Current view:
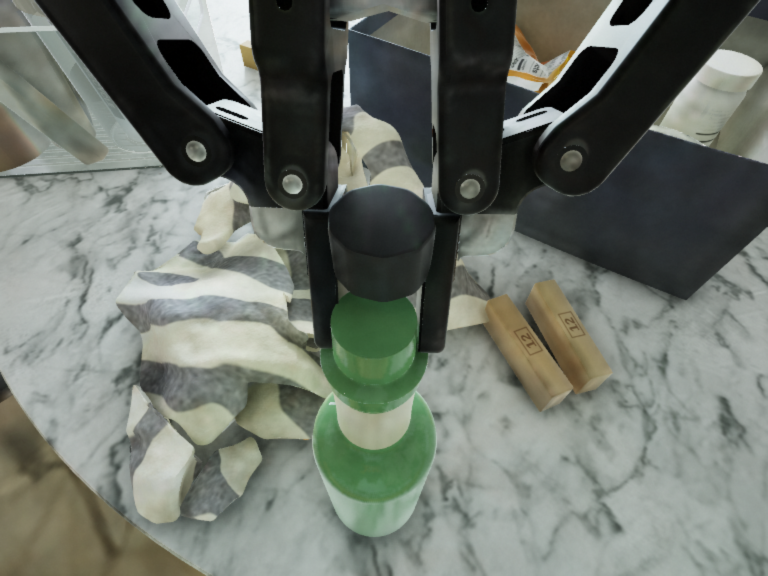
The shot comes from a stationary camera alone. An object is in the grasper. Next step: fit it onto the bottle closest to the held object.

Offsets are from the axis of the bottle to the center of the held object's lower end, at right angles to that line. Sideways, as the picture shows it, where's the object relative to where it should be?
Too far right
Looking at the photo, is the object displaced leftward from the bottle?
No
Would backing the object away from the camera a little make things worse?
Yes
